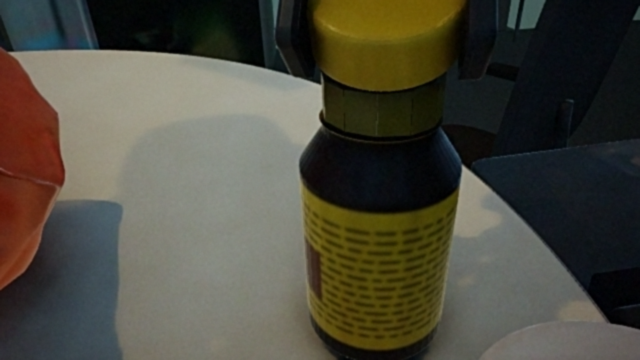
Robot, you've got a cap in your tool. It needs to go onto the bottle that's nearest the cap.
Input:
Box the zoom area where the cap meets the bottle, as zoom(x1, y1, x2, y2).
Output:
zoom(280, 0, 490, 210)
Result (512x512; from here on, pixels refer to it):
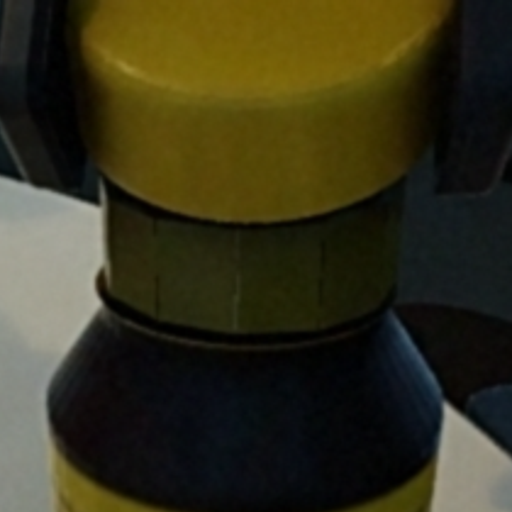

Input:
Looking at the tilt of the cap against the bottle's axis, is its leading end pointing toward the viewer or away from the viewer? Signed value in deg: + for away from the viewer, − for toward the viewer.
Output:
+22.9

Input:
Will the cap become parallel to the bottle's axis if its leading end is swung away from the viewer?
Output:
No

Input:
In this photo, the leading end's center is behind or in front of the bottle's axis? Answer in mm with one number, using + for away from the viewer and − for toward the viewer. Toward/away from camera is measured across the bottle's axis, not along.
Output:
-0.4
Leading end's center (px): (257, 104)
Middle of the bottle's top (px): (249, 173)
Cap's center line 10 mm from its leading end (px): (257, 27)
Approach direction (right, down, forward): [0.03, 0.86, 0.52]
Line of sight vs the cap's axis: 52.4°
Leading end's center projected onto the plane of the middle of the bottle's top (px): (255, 174)
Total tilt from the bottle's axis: 23.0°
